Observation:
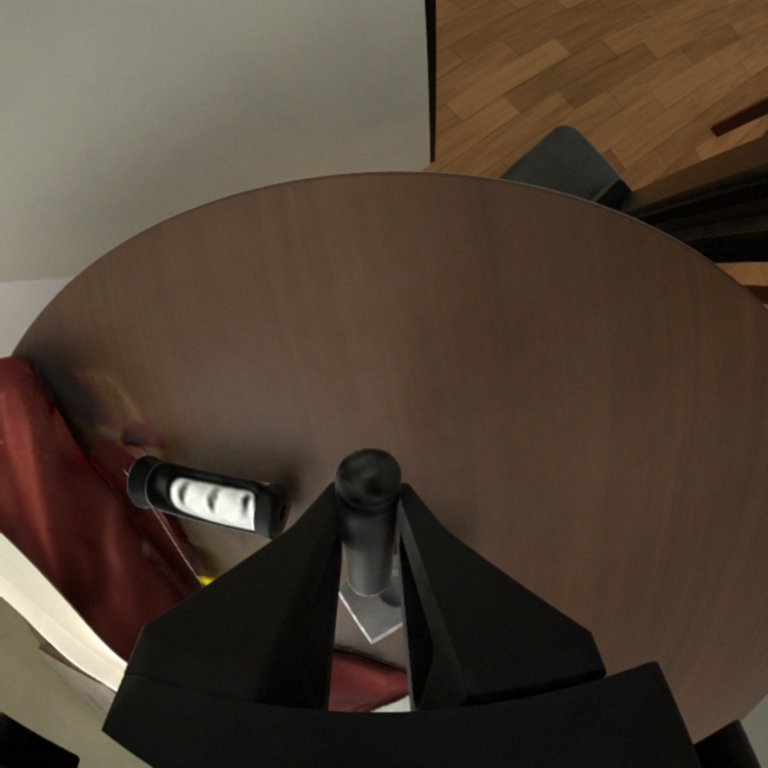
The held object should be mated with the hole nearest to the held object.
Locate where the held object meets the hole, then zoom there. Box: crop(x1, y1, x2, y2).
crop(280, 470, 450, 640)
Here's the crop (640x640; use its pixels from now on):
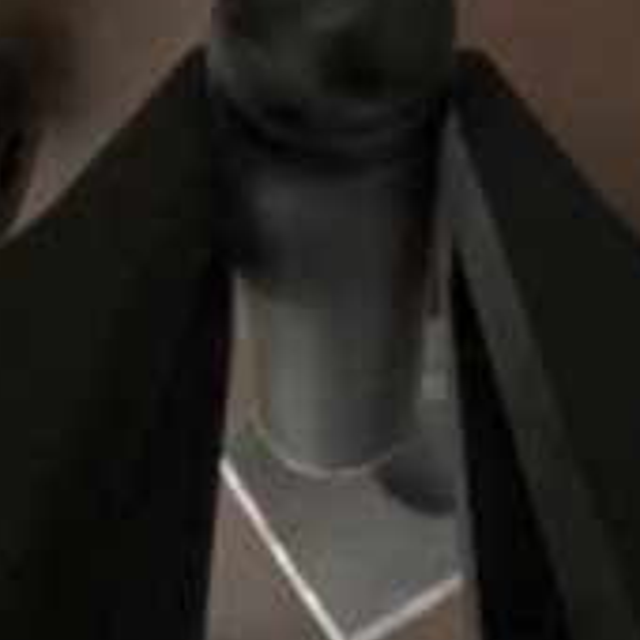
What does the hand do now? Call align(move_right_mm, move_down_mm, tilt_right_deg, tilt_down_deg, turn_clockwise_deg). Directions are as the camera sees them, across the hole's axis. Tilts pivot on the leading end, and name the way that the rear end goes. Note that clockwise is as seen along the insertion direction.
align(11.9, -3.0, 0, 15, 0)
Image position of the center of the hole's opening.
(444, 444)
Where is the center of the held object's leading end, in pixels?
(334, 418)
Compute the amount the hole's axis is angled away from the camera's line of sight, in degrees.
13.2°
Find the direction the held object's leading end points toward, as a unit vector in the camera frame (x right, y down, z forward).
[-0.02, 0.85, 0.52]
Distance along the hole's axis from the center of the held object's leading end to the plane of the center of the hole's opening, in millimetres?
Can't tell exactly from nearly end-on: about 13 to 31 mm. A side view would settle it.
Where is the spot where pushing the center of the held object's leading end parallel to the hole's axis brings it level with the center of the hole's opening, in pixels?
(338, 468)
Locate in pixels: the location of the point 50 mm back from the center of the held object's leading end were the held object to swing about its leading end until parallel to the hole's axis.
(319, 241)
